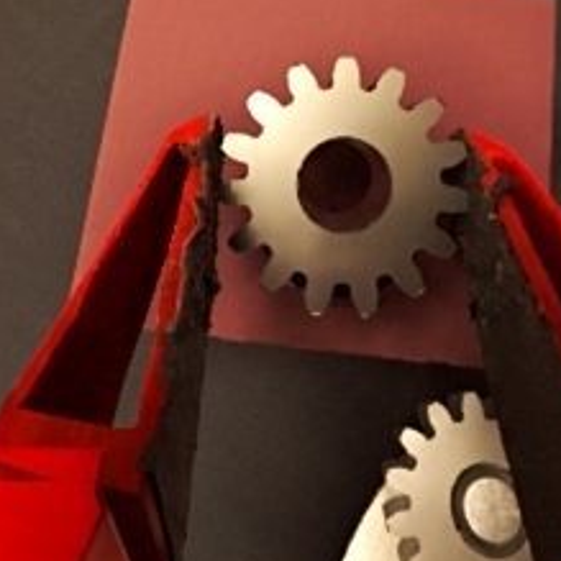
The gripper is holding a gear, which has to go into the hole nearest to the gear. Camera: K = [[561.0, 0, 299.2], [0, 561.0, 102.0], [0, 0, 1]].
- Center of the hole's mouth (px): (354, 204)
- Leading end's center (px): (335, 176)
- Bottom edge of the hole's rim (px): (356, 309)
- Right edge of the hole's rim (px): (451, 204)
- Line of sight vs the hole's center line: 12.0°
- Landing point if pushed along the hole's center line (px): (329, 178)
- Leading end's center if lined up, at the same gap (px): (362, 203)
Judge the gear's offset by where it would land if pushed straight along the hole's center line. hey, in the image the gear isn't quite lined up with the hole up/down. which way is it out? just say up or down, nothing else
up
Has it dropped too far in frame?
No
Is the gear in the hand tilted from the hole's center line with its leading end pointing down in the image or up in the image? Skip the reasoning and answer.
Up
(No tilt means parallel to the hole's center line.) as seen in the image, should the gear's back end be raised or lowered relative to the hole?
it should be raised.
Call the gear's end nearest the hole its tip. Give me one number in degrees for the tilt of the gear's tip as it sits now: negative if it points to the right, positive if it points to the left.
-6.7°
